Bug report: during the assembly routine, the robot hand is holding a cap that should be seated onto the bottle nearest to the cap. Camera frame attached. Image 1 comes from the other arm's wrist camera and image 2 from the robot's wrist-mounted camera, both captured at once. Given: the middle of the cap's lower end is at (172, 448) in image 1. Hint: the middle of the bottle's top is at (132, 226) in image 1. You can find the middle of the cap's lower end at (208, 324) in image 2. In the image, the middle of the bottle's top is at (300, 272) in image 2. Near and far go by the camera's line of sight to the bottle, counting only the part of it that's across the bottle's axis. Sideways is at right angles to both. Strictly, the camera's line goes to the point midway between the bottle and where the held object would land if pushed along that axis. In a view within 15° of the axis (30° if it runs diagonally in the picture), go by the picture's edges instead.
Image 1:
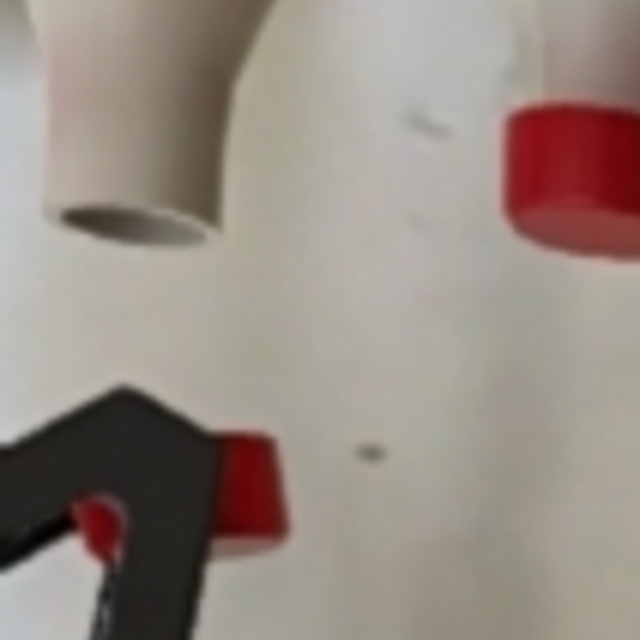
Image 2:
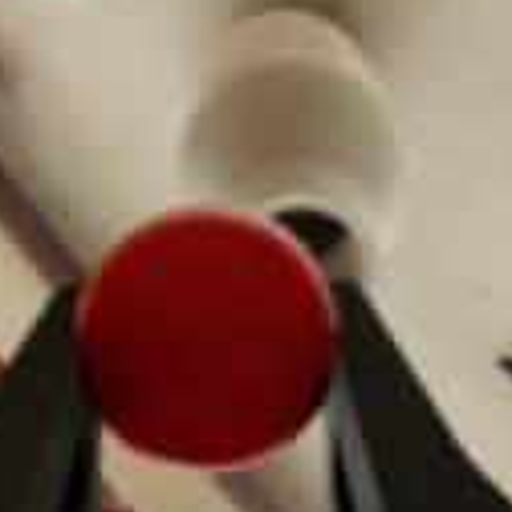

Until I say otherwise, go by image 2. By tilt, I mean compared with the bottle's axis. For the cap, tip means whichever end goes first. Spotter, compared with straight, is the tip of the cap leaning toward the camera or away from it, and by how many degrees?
Away from the camera, 13°
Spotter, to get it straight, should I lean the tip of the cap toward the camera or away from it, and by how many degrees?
Toward the camera, 13°
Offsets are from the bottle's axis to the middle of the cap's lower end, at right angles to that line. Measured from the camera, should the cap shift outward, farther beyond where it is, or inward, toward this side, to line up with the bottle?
Outward
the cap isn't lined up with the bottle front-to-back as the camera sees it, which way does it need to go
back, away from the camera
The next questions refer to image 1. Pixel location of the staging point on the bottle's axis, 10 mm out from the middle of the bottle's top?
(128, 296)
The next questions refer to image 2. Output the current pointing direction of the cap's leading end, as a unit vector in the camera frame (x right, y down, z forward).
[0.05, 0.01, 1.00]
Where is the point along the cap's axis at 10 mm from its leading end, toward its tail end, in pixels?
(206, 339)
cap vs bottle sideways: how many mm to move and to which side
10.3 mm, right
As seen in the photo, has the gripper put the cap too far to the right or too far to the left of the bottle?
It has put it too far to the left.
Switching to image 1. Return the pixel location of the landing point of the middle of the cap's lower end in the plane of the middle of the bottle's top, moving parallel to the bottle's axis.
(185, 213)
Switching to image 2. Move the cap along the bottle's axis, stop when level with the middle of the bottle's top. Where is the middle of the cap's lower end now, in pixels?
(221, 234)
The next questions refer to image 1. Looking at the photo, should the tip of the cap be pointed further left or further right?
It should be pointed further right.
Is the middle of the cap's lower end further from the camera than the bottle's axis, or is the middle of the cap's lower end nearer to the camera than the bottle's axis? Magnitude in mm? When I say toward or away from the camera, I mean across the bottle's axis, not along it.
nearer, 9.7 mm
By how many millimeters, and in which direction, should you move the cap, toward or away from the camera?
9.7 mm away from the camera
